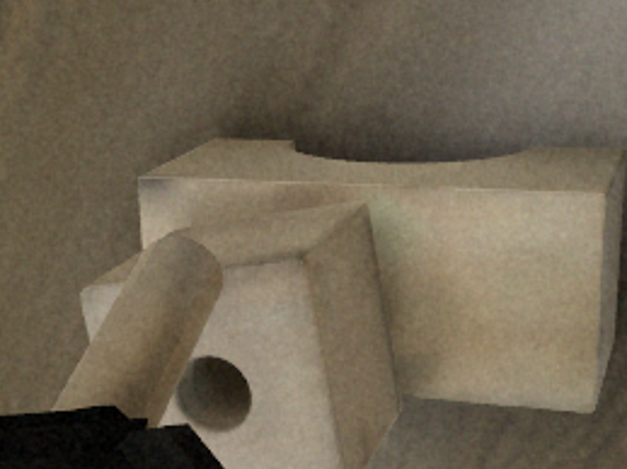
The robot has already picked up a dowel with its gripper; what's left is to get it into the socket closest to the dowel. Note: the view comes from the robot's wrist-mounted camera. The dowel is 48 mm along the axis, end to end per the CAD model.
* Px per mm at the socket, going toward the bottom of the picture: 7.8
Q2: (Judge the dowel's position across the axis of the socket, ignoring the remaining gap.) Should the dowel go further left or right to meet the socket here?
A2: left
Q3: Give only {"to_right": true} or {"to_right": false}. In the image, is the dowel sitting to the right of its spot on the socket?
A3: {"to_right": true}
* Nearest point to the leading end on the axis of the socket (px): [178, 428]
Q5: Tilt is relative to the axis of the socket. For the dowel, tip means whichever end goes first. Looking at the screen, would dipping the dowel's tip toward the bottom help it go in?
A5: Yes
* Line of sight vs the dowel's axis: 36.8°
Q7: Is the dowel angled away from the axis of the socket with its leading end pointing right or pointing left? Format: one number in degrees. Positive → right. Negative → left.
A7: -4.8
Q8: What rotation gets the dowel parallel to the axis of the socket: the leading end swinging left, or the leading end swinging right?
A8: Right
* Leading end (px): [182, 271]
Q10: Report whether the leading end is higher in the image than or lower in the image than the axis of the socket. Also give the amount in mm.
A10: 18.2 mm higher
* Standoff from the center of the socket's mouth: 10.6 mm
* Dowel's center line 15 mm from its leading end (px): [139, 353]
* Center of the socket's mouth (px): [212, 395]
